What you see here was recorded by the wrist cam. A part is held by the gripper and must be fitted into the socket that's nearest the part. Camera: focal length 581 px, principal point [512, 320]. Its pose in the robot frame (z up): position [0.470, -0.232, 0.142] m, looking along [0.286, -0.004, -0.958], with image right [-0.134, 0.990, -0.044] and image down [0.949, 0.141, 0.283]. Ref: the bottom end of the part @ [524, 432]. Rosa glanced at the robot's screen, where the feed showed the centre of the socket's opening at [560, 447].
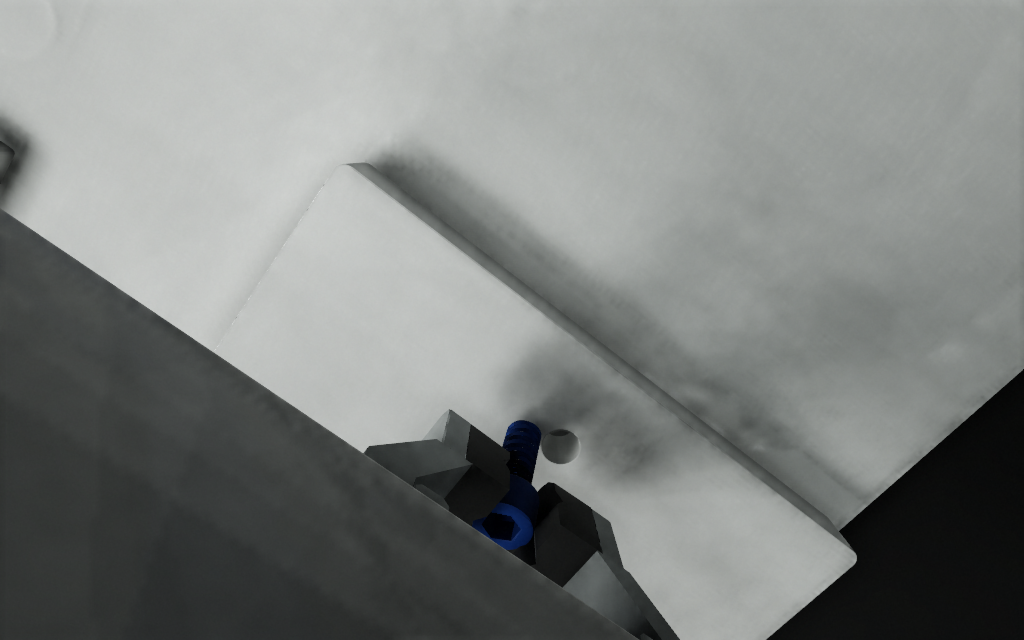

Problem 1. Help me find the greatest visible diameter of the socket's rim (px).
38 px

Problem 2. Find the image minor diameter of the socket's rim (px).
34 px

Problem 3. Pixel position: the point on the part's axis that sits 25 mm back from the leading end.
[503, 515]

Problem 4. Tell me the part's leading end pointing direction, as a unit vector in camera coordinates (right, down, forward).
[0.17, -0.46, 0.87]

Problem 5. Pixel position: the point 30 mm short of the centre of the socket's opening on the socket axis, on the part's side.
[567, 528]

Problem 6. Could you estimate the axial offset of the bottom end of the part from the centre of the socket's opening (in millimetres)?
2 mm

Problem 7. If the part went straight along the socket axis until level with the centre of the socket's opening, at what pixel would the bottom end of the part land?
[524, 428]

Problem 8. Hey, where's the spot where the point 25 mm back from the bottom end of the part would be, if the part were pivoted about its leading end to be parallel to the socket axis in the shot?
[521, 495]

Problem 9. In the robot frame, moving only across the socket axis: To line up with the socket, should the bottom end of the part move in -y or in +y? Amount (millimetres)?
+y, 9 mm

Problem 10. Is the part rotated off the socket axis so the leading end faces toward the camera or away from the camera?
toward

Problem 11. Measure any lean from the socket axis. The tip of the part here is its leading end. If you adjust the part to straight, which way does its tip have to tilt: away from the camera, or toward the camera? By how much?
Away from the camera, 11 degrees

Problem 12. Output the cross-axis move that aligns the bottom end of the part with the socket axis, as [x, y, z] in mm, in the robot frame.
[3.4, 9.0, 0.0]

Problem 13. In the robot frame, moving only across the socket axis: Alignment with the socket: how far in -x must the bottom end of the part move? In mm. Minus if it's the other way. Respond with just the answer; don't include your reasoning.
-3

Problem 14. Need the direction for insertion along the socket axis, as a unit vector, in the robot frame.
[0.00, 0.00, -1.00]

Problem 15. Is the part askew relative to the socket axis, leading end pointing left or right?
right

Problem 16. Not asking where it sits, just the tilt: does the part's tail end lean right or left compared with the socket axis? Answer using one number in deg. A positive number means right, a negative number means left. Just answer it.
-8

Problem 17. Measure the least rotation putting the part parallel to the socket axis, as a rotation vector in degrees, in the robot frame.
[-6, -12, 0]

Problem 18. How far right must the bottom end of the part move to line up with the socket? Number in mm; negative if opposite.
8

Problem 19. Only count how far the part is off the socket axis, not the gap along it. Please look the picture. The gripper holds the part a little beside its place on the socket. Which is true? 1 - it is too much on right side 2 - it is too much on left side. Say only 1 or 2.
2

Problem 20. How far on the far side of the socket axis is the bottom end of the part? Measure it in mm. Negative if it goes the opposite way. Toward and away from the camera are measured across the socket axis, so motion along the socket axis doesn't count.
-5

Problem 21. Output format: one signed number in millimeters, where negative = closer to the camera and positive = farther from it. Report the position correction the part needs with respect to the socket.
5
